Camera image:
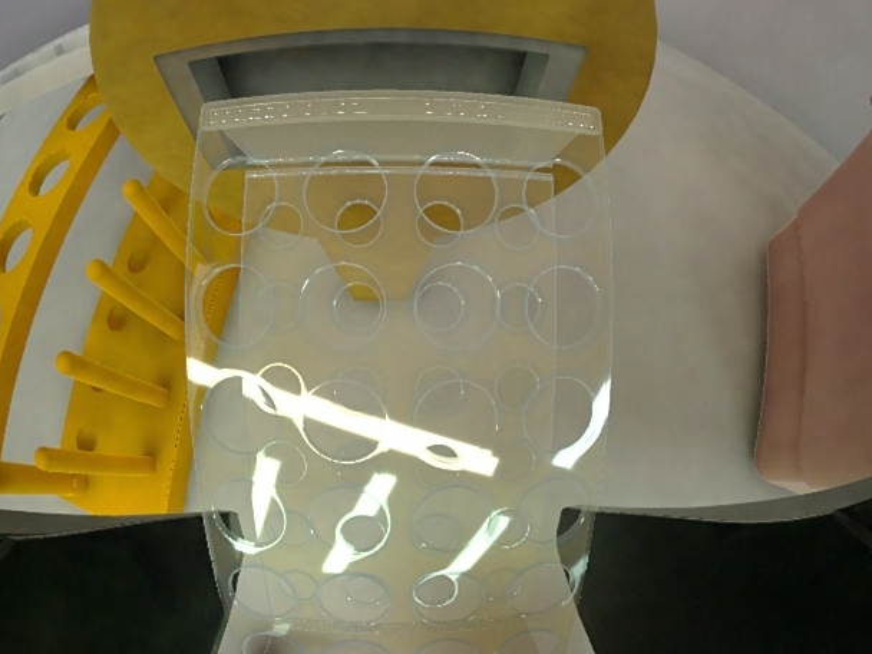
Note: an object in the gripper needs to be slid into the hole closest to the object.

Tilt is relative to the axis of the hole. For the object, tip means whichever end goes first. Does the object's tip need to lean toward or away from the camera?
It needs to lean away from the camera.
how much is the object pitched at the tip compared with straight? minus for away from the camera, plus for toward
+20°
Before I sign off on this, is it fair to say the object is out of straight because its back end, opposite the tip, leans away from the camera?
Yes
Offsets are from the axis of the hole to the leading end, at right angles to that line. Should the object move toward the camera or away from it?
away
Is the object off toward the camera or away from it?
toward
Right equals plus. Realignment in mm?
-7 mm
